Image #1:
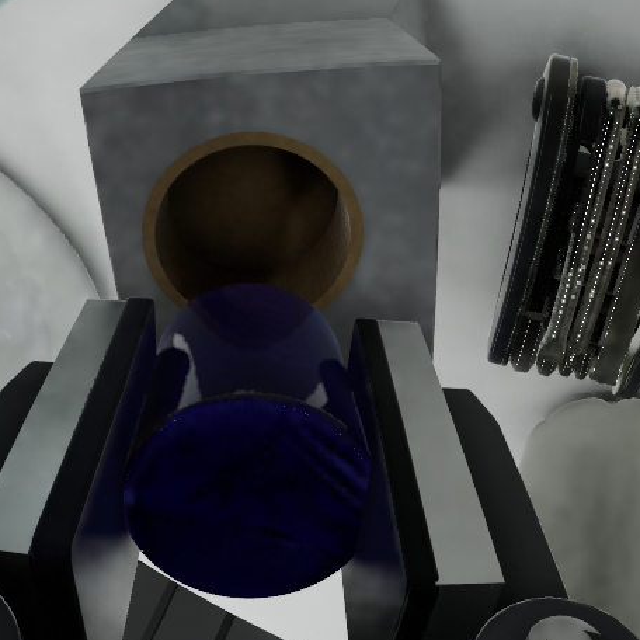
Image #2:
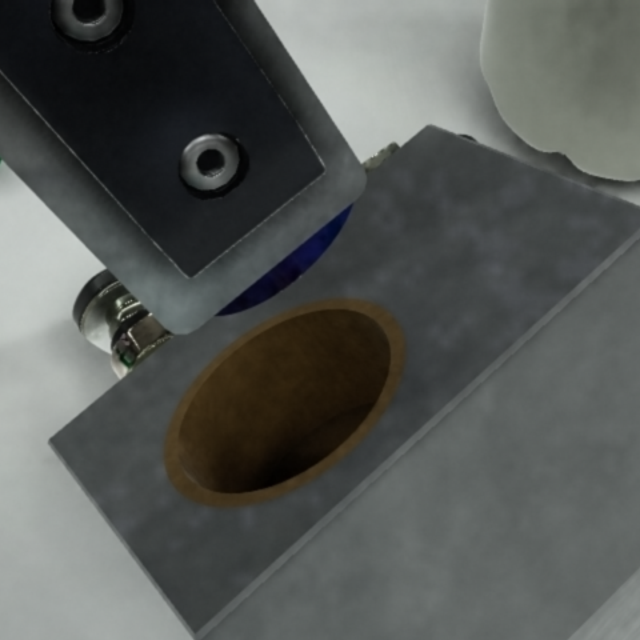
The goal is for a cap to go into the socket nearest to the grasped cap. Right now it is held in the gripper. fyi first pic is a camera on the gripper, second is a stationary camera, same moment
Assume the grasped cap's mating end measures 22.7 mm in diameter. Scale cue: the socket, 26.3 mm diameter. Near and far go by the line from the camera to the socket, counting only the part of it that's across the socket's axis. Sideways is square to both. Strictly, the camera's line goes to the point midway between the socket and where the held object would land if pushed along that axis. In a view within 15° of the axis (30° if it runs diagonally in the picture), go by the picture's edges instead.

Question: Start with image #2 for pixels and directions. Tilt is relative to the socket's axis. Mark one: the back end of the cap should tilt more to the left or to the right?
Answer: right

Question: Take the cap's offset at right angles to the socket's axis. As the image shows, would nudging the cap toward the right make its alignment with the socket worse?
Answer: Yes

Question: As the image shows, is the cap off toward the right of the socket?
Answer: Yes
